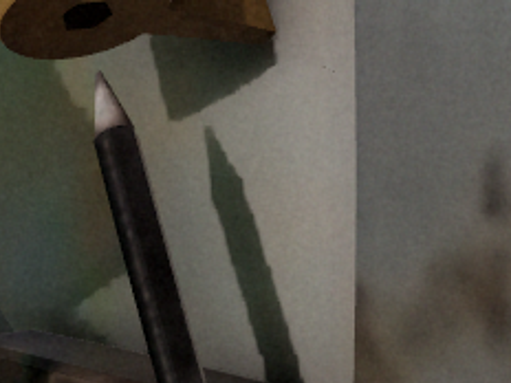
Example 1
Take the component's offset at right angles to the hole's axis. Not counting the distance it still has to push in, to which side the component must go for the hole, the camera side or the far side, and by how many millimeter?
To the camera side, 9.4 mm.

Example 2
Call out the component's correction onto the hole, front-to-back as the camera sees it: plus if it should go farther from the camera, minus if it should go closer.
-9.4 mm

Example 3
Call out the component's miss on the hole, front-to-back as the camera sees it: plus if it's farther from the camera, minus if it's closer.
+9.4 mm

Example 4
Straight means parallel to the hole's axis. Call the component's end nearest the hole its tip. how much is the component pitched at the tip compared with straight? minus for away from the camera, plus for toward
-4°
